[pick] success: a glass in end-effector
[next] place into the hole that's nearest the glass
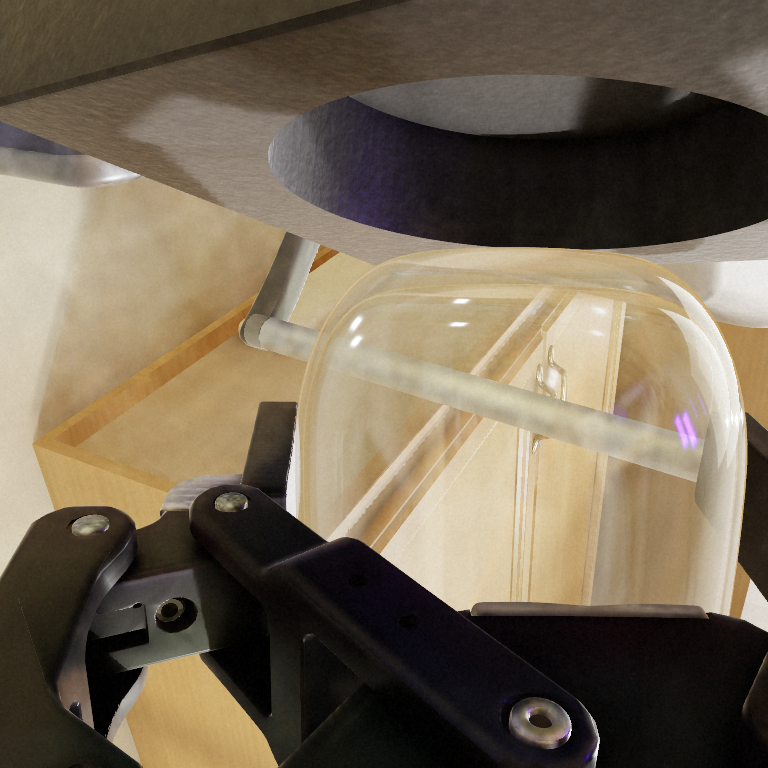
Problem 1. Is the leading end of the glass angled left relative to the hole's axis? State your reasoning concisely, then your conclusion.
Leading end at [517, 260]
50 mm back along its center line: [508, 518]
If it were straight, that would be at [497, 522]
The difference has a component of 10.9 px right
At about 5.29 px/mm, that's 10.9 / 5.29 = 2.1 mm
Its back end leans asin(2.1 / 50) = 2° that way, so its leading end points left
Answer: Yes
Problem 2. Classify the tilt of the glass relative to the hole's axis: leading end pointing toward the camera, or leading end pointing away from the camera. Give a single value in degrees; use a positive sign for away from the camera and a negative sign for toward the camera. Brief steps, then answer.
If it were straight, the glass would be seen about 78° from end-on
It's seen about 84° from end-on
Its back end leans 84 - 78 = 6° away from the camera, so its leading end points toward the camera
Answer: -6
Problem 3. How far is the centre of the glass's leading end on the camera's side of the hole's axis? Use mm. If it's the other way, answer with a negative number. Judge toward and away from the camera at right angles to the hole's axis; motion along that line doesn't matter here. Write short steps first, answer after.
Leading end at [517, 260], hole at [527, 189]
Gap along the axis ≈ 6.8 mm
Pushed straight in, it lands at [520, 225]
Its miss has a component of 36.4 px away from the camera
Scale that way ≈ 1.58 px/mm
Offset = 36.4 / 1.58 = 23.0 mm
Answer: -23.0
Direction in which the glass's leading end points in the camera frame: [0.03, -1.00, -0.05]
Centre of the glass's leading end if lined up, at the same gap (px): [524, 230]
